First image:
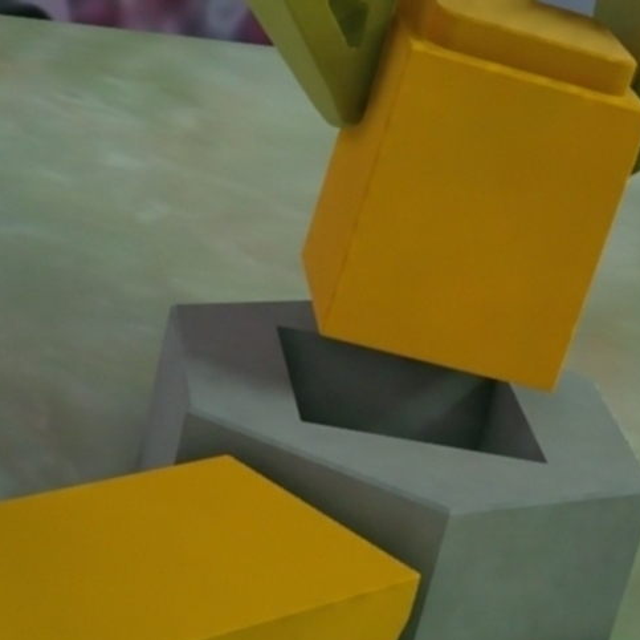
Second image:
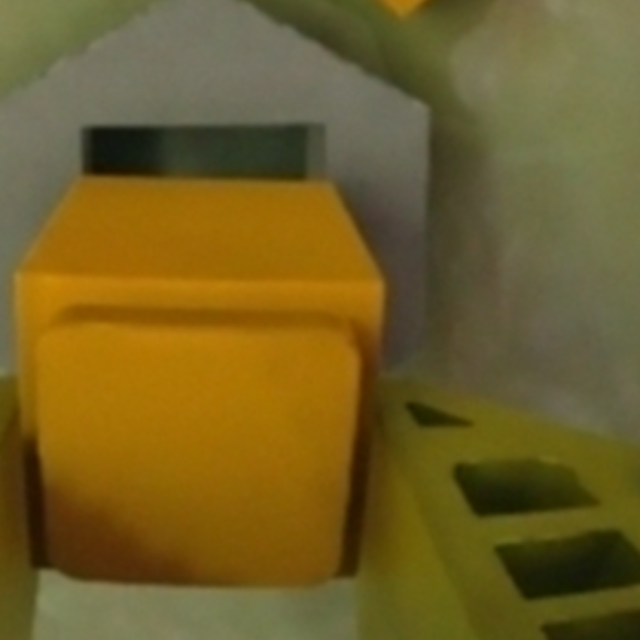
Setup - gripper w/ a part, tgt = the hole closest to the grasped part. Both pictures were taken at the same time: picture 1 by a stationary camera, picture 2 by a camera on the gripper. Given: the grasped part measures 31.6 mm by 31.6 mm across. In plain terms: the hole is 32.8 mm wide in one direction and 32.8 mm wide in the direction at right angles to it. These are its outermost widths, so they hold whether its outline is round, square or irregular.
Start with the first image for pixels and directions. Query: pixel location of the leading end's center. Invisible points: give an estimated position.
(422, 322)
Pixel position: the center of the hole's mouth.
(407, 392)
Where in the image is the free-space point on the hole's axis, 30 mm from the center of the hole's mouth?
(463, 180)
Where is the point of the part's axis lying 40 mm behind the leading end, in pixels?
(515, 37)
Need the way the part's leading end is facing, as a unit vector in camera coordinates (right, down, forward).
[-0.29, 0.89, 0.34]
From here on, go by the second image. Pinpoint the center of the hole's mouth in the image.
(205, 244)
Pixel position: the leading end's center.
(202, 298)
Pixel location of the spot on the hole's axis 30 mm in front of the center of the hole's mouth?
(218, 321)
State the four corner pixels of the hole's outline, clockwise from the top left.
(80, 126), (326, 122), (322, 350), (88, 356)
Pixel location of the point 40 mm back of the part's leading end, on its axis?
(196, 452)
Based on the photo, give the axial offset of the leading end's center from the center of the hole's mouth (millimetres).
8.3 mm
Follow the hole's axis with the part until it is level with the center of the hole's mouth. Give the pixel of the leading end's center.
(199, 278)
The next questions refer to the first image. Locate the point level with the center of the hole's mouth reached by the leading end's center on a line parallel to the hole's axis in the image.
(407, 378)
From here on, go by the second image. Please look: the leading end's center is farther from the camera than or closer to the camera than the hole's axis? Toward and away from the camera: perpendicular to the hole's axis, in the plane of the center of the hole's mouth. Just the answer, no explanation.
farther
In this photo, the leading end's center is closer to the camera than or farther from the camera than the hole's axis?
farther
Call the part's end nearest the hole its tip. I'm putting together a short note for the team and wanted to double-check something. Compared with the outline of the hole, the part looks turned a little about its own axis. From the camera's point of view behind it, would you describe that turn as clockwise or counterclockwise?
Clockwise
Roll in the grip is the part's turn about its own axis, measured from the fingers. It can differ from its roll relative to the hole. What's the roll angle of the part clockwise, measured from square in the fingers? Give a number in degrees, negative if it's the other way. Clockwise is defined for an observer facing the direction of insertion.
1
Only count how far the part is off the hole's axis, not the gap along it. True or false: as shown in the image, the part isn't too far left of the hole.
False
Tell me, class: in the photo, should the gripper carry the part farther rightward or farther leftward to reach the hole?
It should carry it farther rightward.
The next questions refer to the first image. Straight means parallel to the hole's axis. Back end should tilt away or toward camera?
toward
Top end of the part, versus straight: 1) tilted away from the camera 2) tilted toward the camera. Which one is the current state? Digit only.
1
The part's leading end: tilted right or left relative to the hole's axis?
left
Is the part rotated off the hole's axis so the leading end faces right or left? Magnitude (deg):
left, 3 deg
